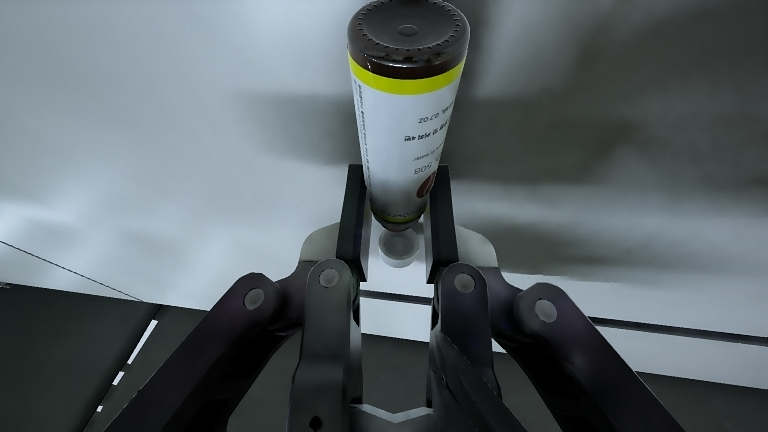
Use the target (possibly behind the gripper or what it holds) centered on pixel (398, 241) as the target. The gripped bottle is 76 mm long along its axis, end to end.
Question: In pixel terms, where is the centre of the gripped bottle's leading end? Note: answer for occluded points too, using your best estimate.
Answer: (396, 215)

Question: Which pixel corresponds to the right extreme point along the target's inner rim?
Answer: (416, 243)

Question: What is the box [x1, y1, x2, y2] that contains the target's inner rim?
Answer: [381, 227, 416, 257]

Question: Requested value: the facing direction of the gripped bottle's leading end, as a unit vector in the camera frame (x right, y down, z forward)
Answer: [0.01, 0.48, 0.88]

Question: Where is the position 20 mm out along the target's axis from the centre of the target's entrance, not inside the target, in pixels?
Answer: (400, 219)

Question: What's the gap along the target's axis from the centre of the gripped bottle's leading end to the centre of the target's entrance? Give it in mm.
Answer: 26.2 mm

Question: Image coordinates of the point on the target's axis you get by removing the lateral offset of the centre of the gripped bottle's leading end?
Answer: (401, 211)

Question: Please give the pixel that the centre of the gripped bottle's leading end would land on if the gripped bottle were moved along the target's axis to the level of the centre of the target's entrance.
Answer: (395, 245)

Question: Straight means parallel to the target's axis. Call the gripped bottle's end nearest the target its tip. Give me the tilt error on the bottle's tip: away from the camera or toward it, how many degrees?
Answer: Away from the camera, 7°

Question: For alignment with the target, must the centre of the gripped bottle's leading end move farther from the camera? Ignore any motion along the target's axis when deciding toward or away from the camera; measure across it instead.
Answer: yes

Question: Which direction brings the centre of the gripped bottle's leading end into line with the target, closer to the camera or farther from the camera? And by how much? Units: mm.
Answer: 2.4 mm farther

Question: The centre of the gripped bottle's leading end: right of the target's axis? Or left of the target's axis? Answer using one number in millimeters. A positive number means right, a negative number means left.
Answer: -1.9

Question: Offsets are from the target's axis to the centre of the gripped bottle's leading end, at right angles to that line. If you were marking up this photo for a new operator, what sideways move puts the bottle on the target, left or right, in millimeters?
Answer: Right, 1.9 mm
